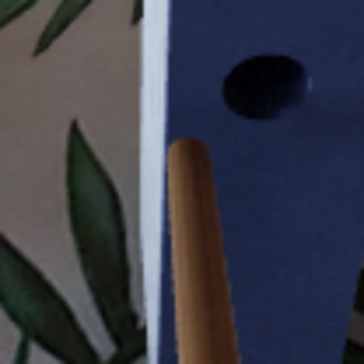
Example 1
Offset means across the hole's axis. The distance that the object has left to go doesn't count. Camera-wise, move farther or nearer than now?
Nearer
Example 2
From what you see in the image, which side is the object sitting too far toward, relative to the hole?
The left
